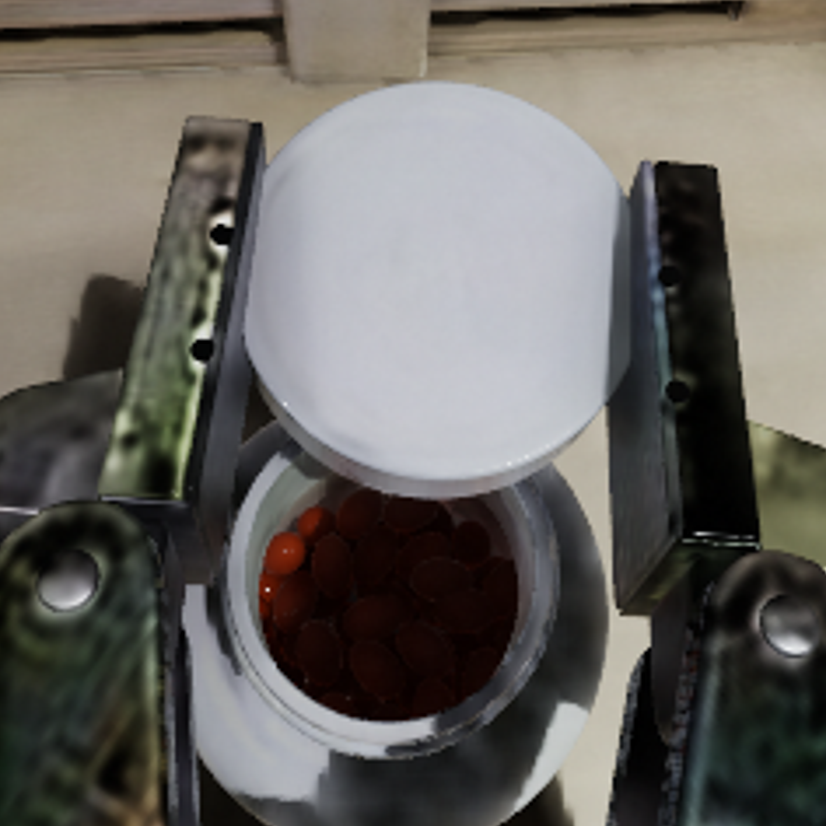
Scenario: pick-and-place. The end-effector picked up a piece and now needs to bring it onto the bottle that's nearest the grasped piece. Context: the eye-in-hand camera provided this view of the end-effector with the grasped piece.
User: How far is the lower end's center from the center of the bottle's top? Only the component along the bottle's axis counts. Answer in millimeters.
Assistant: Hard to tell when looking along the axis: probably 12 to 26 mm. A look from the side would settle it.
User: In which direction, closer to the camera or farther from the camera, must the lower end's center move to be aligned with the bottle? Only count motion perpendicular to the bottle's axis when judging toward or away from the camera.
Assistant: closer
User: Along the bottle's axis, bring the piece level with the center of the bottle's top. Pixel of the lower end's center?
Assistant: (428, 355)
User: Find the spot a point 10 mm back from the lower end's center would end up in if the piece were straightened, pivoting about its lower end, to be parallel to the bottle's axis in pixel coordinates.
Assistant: (439, 260)
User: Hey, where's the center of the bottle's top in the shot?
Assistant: (391, 557)
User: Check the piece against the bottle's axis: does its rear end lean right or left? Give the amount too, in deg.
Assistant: right, 1°
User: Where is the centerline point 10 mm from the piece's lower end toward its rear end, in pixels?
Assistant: (441, 271)
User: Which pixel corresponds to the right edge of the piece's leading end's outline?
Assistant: (625, 322)
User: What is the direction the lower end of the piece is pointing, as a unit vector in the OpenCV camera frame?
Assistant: [-0.07, 0.39, 0.92]
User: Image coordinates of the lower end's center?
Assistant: (435, 300)
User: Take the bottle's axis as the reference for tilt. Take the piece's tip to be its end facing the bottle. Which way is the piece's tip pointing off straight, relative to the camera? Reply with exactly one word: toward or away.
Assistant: away
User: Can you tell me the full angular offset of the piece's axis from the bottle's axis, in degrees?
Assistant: 6°
